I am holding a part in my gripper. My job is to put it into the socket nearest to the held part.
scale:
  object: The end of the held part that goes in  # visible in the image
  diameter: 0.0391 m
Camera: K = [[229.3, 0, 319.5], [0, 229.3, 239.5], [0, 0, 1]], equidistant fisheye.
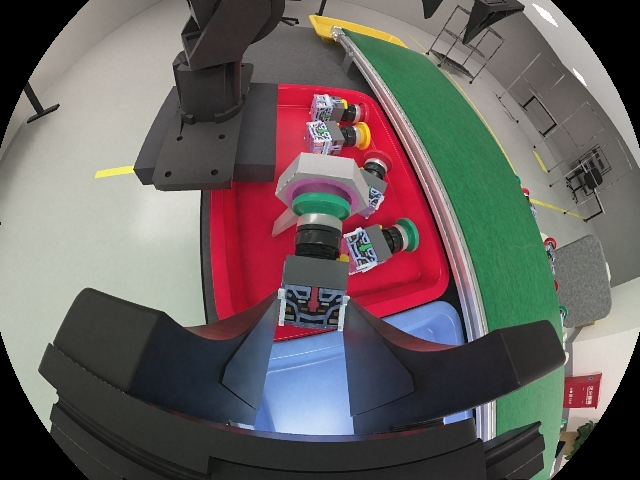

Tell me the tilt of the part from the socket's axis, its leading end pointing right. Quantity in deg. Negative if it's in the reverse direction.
-1
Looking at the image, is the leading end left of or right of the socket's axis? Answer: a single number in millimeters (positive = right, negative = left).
0
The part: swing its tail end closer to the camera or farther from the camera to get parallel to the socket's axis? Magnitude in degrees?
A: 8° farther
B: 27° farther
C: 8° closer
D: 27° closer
C
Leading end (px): x=322, y=202
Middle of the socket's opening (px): x=321, y=200
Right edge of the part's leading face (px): x=348, y=205
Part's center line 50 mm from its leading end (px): x=314, y=276
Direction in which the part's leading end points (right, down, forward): [0.10, -0.96, 0.25]
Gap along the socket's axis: 3 mm
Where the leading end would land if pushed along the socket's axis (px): x=322, y=198
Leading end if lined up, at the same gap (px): x=321, y=204
